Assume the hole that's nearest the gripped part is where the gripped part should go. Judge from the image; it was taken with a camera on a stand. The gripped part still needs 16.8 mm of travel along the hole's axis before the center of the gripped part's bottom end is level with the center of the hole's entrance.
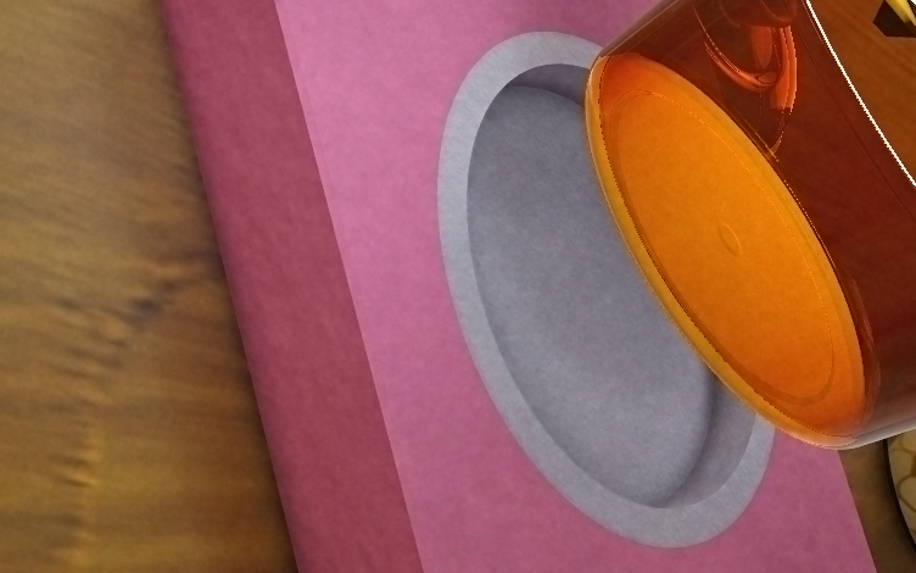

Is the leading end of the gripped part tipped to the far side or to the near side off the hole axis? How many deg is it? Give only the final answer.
Near side, 7°

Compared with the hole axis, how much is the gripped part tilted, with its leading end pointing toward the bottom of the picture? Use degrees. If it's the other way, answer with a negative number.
+10

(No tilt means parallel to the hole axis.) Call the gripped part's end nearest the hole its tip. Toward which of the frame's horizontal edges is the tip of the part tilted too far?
Toward the bottom edge

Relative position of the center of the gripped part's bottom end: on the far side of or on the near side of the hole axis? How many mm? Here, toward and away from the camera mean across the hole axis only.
Far side, 7 mm

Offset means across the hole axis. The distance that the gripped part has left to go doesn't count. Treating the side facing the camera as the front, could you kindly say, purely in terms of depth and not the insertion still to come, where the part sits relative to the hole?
Behind it
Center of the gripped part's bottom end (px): (726, 239)
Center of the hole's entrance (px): (628, 276)
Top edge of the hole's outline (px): (551, 64)
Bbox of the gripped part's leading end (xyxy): [578, 54, 860, 450]
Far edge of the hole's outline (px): (734, 240)
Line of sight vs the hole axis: 58°
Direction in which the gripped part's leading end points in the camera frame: [-0.62, 0.45, 0.64]
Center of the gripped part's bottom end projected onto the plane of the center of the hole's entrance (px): (646, 267)
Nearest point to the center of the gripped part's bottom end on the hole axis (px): (710, 249)
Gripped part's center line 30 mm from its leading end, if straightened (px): (900, 180)
